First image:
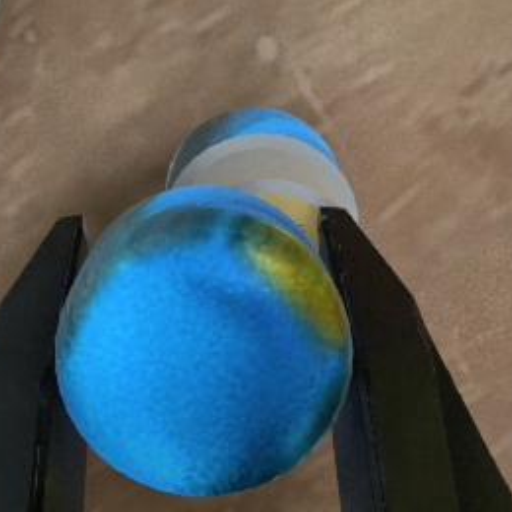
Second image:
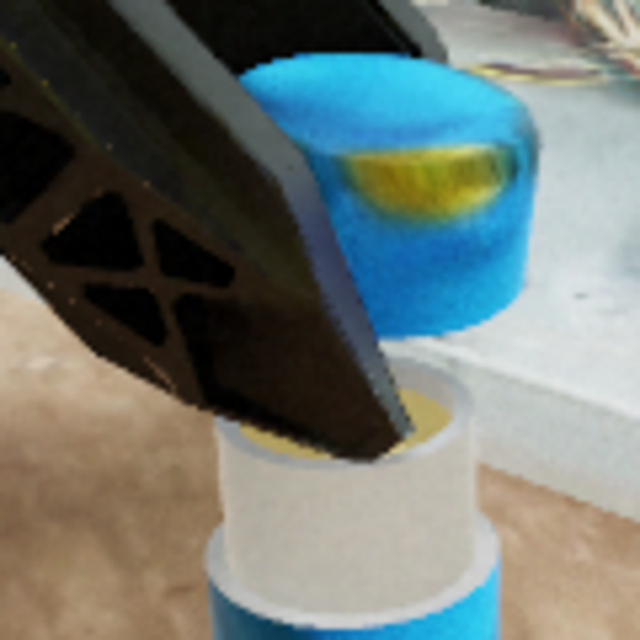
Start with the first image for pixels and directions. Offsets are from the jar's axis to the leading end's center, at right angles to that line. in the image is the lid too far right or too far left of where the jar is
too far left

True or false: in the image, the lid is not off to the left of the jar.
False

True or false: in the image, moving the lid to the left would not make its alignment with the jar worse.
False

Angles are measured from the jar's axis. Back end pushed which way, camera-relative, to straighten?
Away from the camera.

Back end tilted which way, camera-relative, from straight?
Toward the camera.

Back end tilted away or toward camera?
toward
